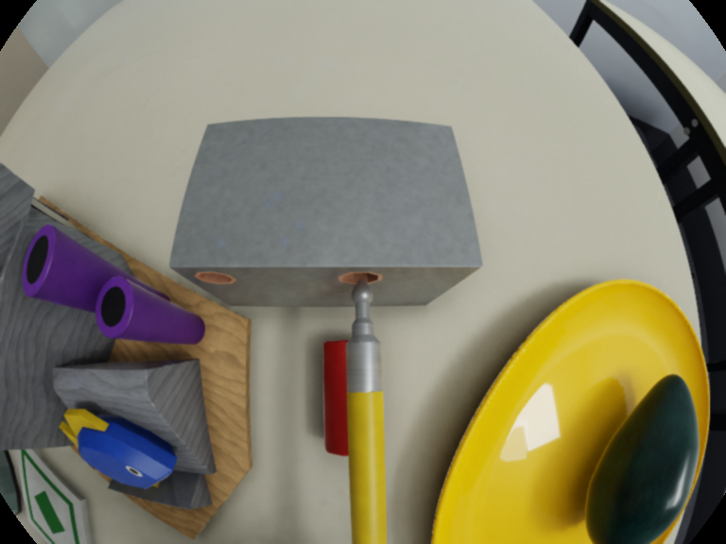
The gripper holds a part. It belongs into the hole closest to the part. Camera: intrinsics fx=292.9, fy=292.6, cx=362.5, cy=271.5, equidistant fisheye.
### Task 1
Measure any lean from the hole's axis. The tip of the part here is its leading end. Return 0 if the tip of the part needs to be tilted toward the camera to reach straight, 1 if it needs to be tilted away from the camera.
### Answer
0
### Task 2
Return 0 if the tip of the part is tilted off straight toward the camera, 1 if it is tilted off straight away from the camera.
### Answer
1
